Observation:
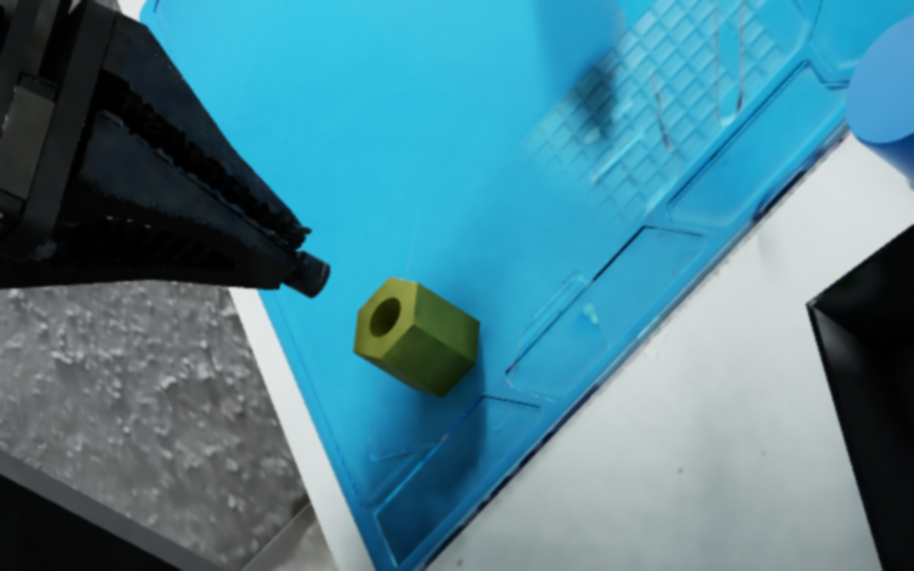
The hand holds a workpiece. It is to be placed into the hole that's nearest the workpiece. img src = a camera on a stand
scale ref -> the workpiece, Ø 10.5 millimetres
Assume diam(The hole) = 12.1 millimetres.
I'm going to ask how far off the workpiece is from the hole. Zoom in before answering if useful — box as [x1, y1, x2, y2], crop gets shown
[230, 210, 430, 410]
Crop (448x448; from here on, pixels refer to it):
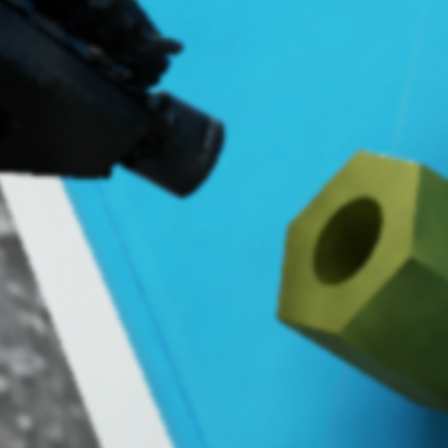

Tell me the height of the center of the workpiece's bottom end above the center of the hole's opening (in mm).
27.9 mm

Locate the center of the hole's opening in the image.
(347, 241)

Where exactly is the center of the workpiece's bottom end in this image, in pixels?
(199, 159)

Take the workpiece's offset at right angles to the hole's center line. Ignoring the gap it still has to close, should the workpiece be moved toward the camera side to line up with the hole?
No

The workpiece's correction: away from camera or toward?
Away from the camera.

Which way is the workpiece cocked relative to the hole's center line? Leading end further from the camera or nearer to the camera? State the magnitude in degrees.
Nearer, 10 degrees

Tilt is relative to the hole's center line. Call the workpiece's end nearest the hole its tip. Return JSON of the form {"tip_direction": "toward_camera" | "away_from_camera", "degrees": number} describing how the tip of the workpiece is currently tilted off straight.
{"tip_direction": "toward_camera", "degrees": 10}

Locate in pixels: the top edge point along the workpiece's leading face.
(221, 120)

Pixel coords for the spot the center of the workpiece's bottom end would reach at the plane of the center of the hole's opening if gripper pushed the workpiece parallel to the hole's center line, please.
(364, 261)

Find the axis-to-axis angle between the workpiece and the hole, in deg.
11 degrees
